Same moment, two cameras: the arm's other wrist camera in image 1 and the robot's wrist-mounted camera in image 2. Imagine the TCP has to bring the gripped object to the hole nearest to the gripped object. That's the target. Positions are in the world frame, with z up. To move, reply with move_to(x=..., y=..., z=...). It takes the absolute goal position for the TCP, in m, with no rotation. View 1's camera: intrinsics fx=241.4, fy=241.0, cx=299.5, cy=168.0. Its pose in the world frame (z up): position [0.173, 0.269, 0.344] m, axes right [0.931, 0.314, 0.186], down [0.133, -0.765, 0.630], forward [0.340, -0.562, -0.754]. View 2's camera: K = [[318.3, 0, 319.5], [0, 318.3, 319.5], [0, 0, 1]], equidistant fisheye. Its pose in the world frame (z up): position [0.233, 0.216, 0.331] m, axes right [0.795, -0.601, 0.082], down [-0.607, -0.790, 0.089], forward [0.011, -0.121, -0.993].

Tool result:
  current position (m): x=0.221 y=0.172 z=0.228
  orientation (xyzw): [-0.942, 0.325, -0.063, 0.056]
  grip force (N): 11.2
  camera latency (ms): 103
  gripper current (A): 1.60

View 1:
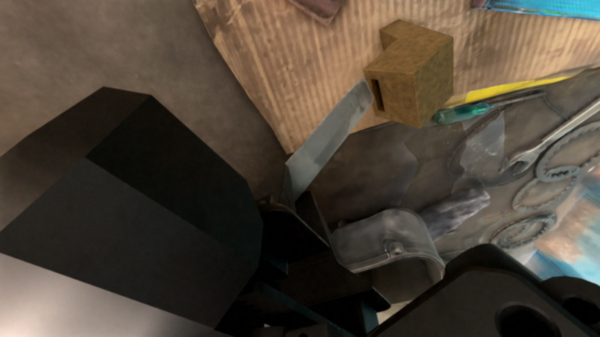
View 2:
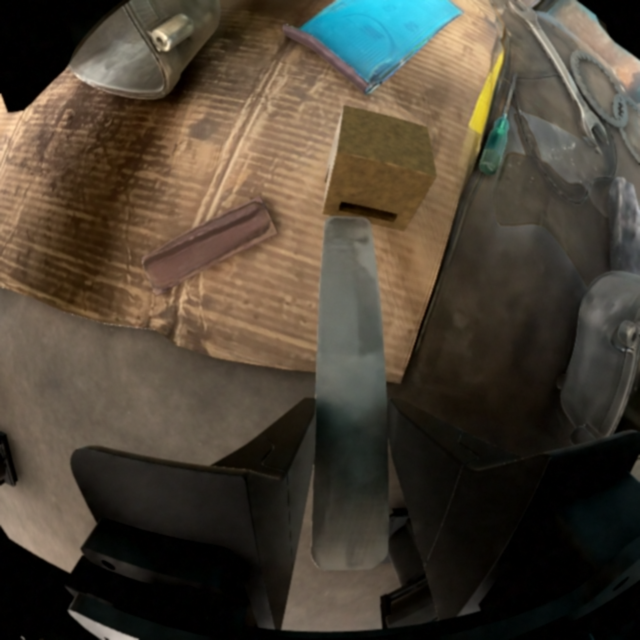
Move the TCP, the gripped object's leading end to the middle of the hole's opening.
move_to(x=0.231, y=0.168, z=0.229)
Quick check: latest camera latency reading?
103 ms
